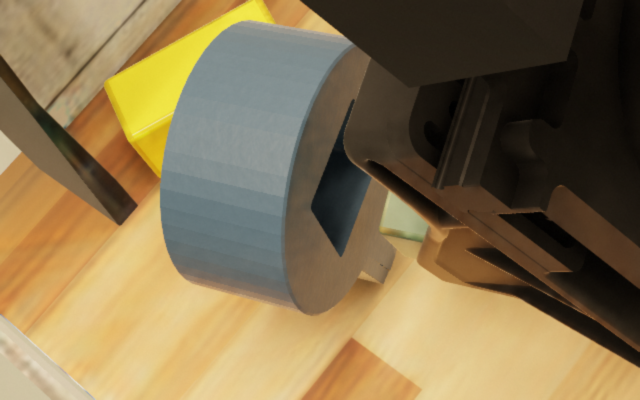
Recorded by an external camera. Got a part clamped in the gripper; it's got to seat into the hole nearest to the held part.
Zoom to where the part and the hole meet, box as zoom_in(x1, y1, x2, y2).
zoom_in(170, 0, 510, 340)
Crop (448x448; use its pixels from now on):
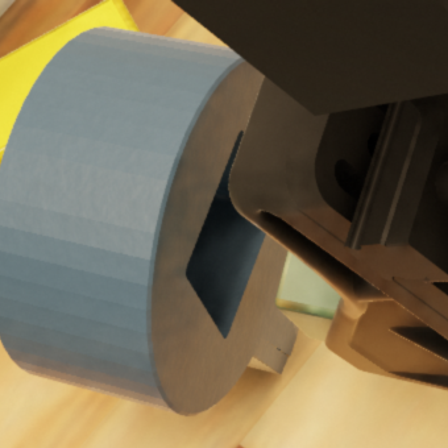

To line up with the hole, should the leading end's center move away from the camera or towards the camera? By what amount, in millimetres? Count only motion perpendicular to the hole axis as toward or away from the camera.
Away, 1.8 mm

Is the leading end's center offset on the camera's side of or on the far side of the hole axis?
Camera's side

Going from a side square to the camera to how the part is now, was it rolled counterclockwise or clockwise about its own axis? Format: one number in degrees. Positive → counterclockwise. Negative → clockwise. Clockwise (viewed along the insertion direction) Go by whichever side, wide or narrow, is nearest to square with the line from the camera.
-12

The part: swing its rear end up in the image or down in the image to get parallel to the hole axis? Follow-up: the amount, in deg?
Down, 1°

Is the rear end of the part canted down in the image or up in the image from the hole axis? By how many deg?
Up, 1°

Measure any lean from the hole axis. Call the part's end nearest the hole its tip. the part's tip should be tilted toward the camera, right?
no

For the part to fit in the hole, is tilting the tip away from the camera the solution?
Yes

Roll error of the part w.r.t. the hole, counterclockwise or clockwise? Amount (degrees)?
Counterclockwise, 11°
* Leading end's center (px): (307, 251)
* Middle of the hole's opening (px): (233, 237)
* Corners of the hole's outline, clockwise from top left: (241, 127), (277, 203), (225, 341), (183, 274)
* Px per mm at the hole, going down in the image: 4.9
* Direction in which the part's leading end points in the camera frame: [-0.92, -0.19, 0.34]
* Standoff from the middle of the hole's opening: 17.0 mm
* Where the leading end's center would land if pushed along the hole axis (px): (230, 234)
